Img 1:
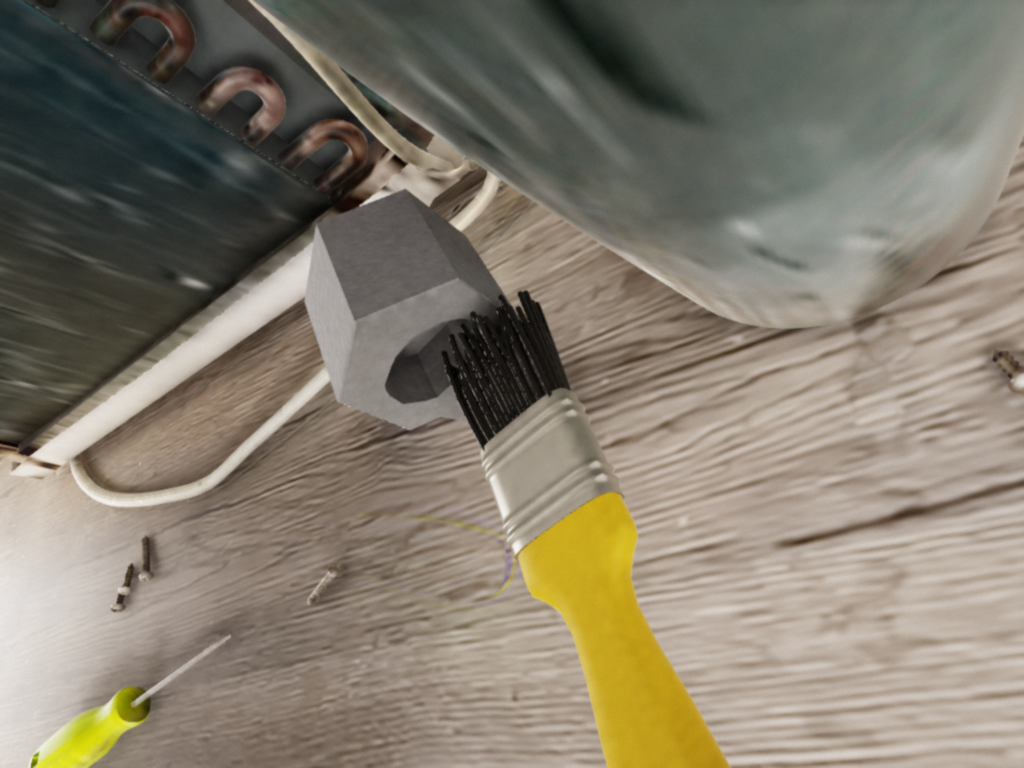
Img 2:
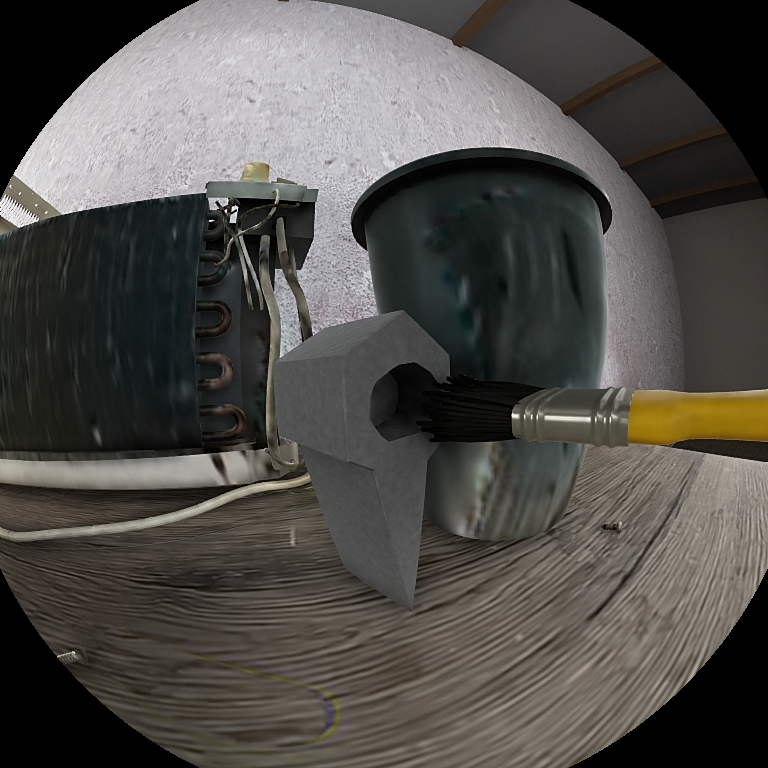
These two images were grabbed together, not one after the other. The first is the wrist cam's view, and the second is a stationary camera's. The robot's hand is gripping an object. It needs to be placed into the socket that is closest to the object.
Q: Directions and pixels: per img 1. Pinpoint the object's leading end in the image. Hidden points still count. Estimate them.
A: (488, 330)

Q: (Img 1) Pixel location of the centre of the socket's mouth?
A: (432, 362)

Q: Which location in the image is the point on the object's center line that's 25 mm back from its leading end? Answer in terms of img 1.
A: (518, 405)

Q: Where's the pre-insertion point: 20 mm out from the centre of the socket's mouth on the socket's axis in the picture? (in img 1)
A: (459, 418)

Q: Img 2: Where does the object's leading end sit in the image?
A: (444, 407)

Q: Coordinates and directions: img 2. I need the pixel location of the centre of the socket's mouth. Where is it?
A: (408, 399)

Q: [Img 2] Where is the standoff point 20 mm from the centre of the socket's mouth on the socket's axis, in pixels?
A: (470, 403)

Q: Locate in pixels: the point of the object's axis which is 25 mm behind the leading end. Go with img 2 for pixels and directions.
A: (513, 410)

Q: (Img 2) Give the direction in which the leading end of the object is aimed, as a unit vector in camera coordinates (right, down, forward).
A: [-0.61, 0.02, 0.79]

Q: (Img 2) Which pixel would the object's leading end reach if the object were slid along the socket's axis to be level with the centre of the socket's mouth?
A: (441, 406)

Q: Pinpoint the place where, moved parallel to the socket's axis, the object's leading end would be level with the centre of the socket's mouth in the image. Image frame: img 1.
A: (486, 326)

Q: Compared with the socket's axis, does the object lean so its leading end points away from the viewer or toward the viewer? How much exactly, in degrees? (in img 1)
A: 0°

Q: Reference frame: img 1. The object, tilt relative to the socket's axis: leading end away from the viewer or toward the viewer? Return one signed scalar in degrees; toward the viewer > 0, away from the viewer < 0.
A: 0

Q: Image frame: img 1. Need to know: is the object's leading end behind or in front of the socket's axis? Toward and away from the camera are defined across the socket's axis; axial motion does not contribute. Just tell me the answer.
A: in front
